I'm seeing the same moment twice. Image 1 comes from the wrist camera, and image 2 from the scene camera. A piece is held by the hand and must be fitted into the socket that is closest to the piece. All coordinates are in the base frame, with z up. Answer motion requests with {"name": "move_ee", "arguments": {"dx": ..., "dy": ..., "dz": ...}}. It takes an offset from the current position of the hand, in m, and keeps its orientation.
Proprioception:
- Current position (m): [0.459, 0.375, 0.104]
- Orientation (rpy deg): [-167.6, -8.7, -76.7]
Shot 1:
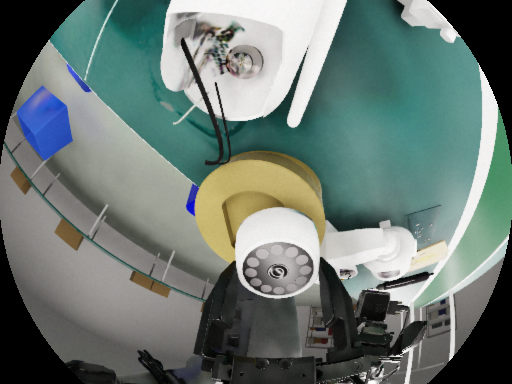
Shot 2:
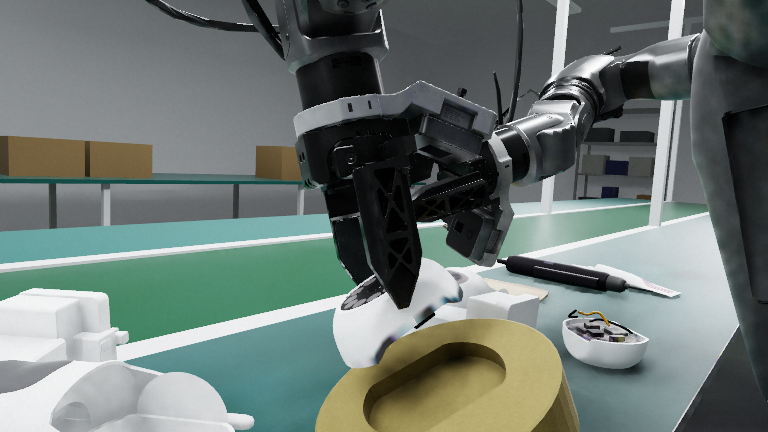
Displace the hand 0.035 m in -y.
{"name": "move_ee", "arguments": {"dx": 0.000, "dy": -0.035, "dz": 0.000}}
